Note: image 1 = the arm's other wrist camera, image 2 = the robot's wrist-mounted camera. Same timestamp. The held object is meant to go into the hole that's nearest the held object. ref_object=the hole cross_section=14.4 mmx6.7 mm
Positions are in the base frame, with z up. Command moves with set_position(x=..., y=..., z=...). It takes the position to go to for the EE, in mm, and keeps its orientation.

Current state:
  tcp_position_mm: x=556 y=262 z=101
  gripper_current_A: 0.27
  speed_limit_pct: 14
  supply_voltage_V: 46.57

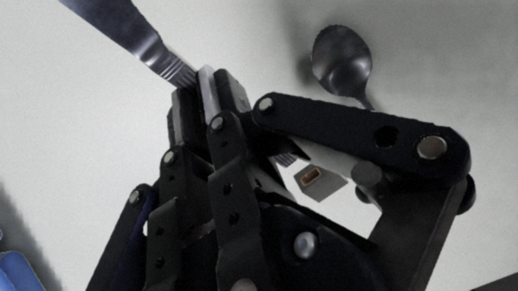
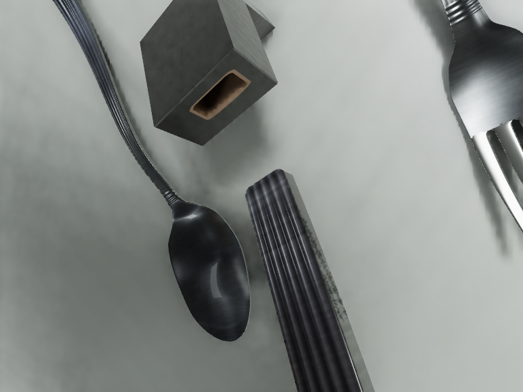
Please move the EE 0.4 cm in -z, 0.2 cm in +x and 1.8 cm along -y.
set_position(x=558, y=244, z=97)
